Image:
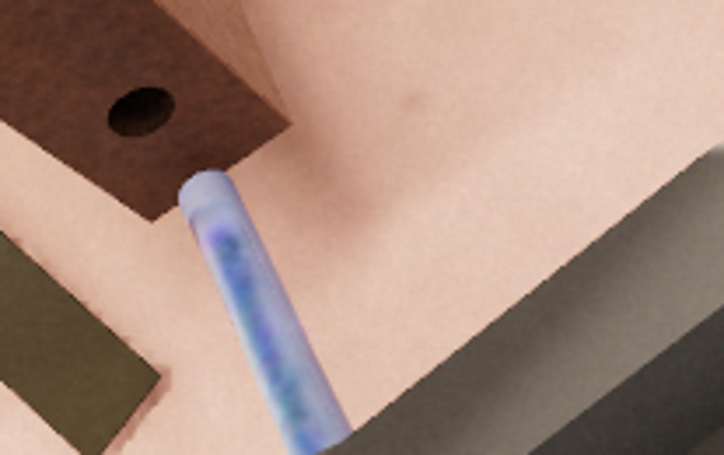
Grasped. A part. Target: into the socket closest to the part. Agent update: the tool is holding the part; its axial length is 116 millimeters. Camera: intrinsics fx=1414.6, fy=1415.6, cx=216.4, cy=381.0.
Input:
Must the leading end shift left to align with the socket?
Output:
yes

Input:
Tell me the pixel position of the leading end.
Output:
x=206, y=194

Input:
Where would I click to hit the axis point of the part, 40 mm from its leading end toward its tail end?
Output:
x=312, y=416

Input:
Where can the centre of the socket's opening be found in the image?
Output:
x=141, y=112

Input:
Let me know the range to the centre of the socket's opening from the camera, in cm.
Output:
17.5 cm

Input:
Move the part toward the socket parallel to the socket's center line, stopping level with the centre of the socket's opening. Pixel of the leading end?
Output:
x=194, y=163

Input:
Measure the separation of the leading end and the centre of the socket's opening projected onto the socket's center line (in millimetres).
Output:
5.5 mm

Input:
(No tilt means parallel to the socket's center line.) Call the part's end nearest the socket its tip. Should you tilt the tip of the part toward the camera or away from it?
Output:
toward

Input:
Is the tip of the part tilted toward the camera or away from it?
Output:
away

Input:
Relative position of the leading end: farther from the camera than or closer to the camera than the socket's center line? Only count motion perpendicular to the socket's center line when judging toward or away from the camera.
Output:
farther

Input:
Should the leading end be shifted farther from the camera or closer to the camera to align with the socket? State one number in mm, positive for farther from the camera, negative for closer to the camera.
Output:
-12.7

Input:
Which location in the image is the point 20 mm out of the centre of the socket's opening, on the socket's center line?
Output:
x=187, y=237

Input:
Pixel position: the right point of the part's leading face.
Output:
x=234, y=183

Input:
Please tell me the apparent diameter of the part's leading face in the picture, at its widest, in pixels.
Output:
60 px

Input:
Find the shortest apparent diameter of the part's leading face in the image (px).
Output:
44 px
